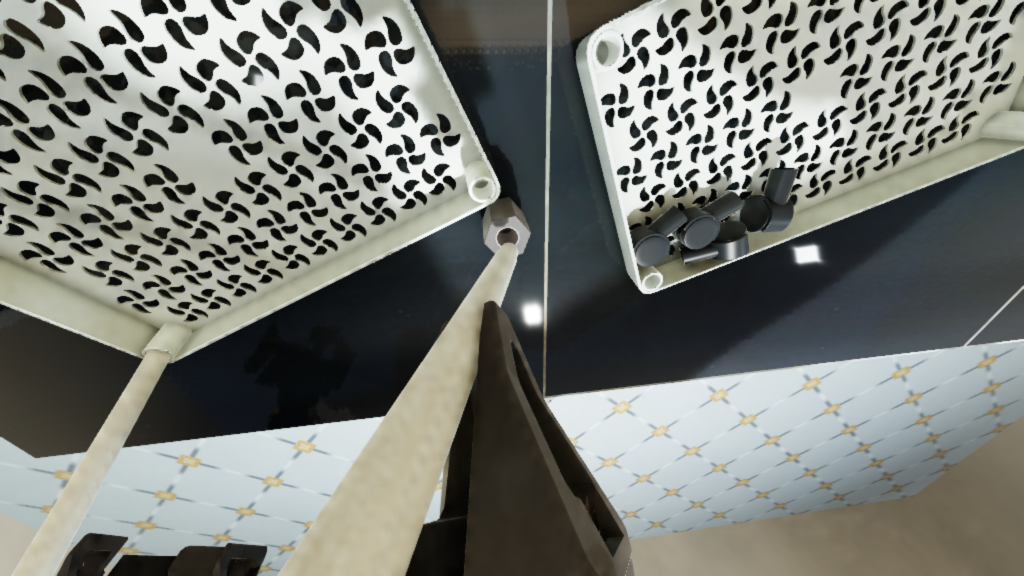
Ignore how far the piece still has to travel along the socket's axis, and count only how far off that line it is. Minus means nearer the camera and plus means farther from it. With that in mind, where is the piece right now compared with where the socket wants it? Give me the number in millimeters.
+2 mm
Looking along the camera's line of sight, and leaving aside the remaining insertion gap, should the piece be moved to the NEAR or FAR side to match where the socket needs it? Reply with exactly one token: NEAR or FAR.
NEAR
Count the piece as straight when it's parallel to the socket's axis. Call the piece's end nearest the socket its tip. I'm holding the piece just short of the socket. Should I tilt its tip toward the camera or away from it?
Toward the camera.
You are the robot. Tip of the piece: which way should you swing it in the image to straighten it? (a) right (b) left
b
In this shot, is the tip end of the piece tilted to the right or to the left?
It's tilted to the right.
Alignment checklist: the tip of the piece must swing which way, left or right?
left
